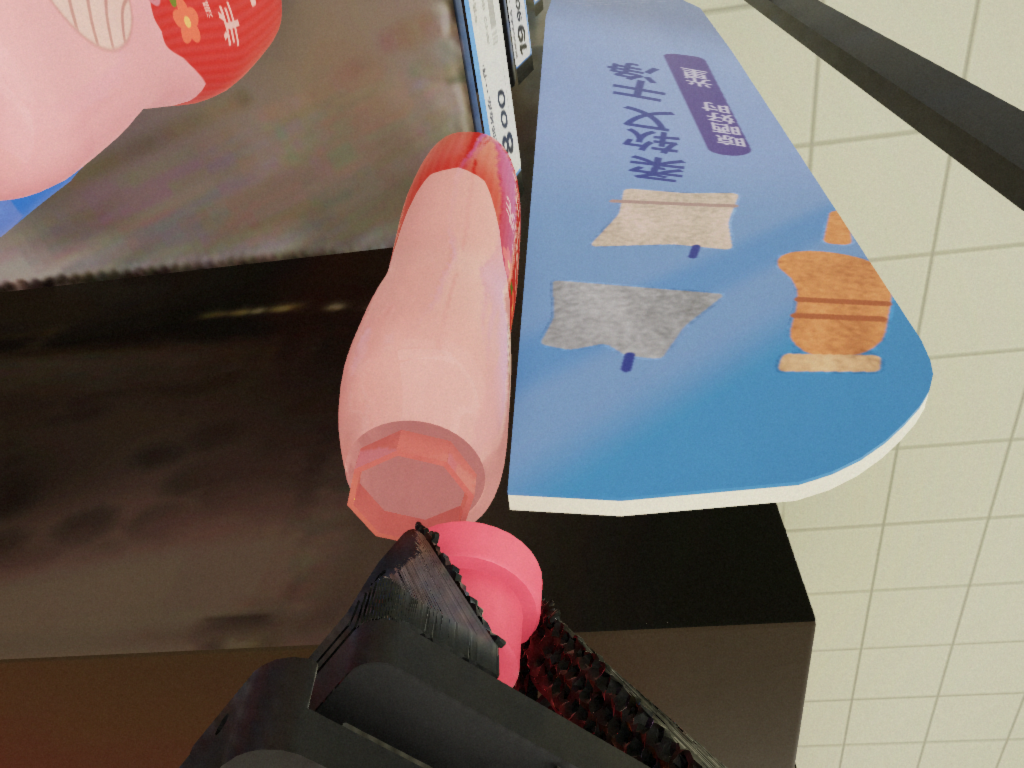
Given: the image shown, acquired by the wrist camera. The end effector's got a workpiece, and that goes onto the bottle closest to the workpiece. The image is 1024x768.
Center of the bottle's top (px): (409, 501)
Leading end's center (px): (468, 579)
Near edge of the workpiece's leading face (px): (479, 522)
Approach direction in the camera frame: [0.05, -0.57, 0.82]
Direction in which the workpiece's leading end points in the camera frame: [0.06, -0.49, 0.87]
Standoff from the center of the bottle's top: 5.9 mm
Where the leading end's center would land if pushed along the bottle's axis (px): (470, 560)
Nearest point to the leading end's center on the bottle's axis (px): (405, 519)
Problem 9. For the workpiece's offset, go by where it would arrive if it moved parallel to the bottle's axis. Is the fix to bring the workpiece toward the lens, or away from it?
Toward the lens, 17.1 mm.
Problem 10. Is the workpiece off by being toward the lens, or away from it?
Away from the lens, 17.1 mm.
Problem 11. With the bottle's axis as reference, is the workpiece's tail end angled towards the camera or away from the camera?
Towards
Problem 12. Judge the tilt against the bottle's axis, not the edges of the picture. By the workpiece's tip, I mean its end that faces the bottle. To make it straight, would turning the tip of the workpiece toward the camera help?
Yes
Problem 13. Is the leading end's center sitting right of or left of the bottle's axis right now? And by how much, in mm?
17.0 mm right
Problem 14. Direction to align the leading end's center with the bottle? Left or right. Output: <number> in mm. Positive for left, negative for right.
17.0
